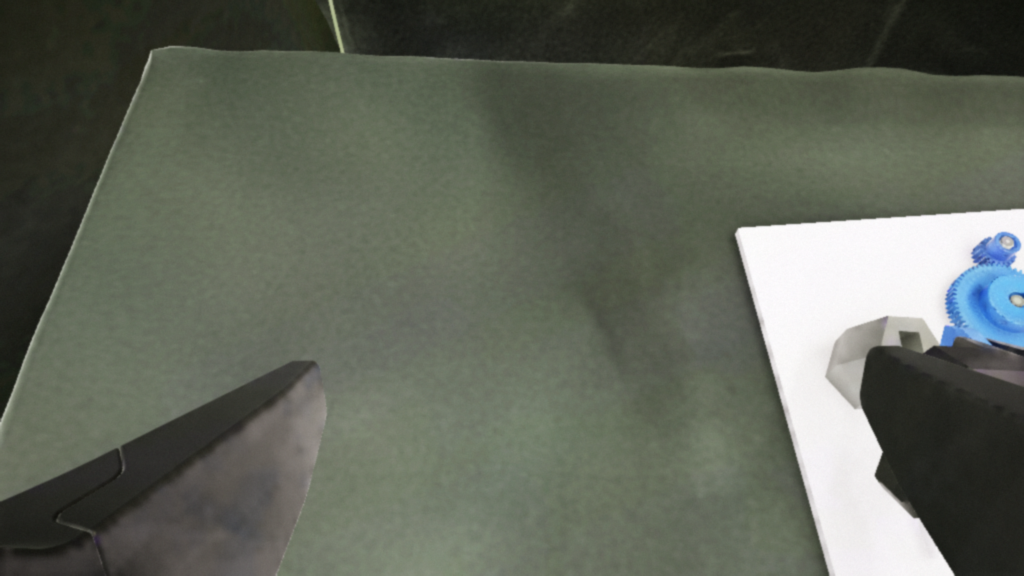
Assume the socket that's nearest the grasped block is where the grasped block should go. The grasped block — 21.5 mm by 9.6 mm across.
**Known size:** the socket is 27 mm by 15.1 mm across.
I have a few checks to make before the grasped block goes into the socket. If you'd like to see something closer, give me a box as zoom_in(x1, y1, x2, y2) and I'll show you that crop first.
zoom_in(890, 300, 990, 400)
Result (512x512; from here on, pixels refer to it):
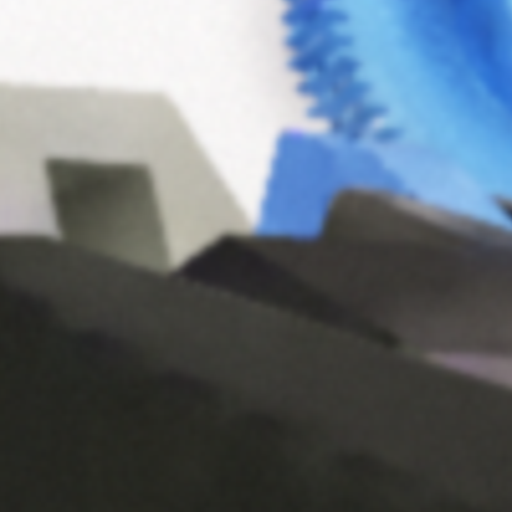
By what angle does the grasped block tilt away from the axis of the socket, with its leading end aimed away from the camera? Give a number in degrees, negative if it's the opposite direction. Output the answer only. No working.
16
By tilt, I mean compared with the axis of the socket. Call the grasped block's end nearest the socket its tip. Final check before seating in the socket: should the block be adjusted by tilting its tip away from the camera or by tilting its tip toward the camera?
It should be adjusted by tilting its tip 16° toward the camera.
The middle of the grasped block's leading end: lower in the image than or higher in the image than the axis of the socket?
higher
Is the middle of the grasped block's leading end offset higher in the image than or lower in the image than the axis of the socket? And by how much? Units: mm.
2 mm higher
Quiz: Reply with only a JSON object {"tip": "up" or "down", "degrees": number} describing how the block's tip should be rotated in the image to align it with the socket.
{"tip": "down", "degrees": 28}
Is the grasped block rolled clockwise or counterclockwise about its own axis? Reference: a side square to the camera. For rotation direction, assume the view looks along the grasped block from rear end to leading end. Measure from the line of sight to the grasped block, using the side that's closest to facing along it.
counterclockwise
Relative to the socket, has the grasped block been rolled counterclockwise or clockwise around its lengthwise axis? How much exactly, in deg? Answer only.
1° clockwise
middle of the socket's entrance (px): (124, 285)
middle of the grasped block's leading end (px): (285, 219)
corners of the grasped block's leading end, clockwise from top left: (278, 128), (335, 132), (292, 309), (235, 306)
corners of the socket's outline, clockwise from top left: (42, 157), (150, 162), (206, 414), (97, 412)
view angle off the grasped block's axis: 45°
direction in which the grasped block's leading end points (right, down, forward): [-0.17, -0.22, 0.96]
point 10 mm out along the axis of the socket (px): (207, 265)
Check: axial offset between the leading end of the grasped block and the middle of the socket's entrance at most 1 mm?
no
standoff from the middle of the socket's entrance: 19 mm
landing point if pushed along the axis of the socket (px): (124, 261)
